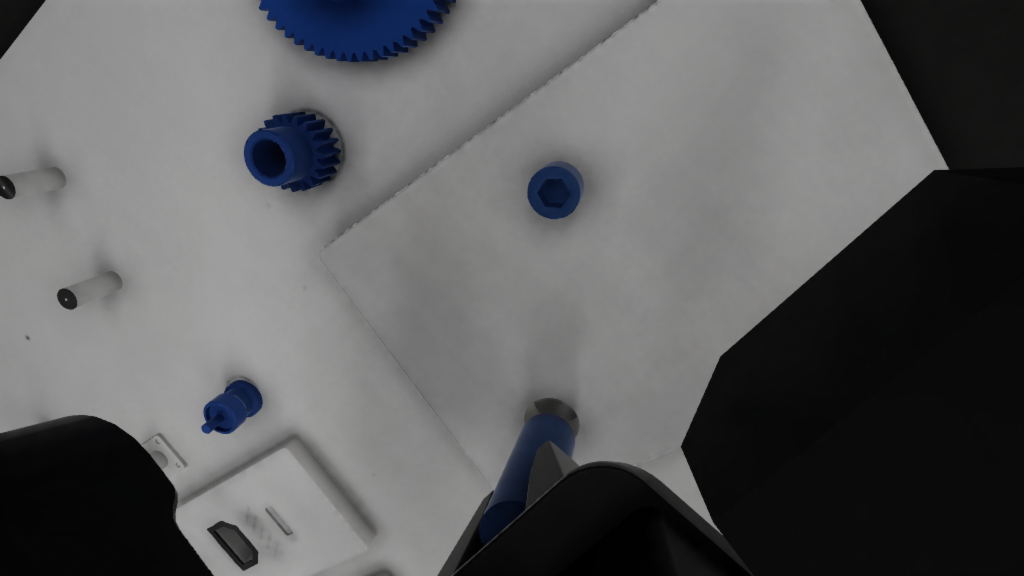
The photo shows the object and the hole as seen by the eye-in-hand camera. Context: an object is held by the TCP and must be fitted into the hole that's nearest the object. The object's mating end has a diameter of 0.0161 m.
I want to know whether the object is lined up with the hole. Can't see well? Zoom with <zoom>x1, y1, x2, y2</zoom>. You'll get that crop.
<zoom>450, 336, 690, 576</zoom>
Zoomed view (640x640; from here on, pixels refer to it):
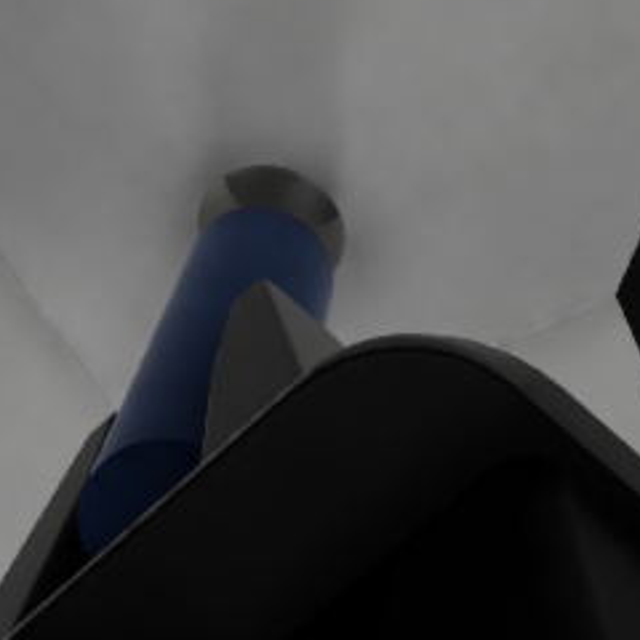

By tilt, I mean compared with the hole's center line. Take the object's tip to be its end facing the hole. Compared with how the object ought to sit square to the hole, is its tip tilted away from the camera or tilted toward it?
Away from the camera

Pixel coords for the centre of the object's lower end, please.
(261, 273)

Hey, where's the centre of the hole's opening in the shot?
(270, 231)

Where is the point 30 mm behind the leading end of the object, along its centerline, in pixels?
(214, 410)

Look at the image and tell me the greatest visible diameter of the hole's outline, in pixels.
148 px

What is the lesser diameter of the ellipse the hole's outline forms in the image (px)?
124 px

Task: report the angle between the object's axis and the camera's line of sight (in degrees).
25°

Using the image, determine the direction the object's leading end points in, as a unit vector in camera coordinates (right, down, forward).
[0.20, -0.17, 0.96]

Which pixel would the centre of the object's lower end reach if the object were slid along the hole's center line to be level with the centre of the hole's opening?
(273, 234)
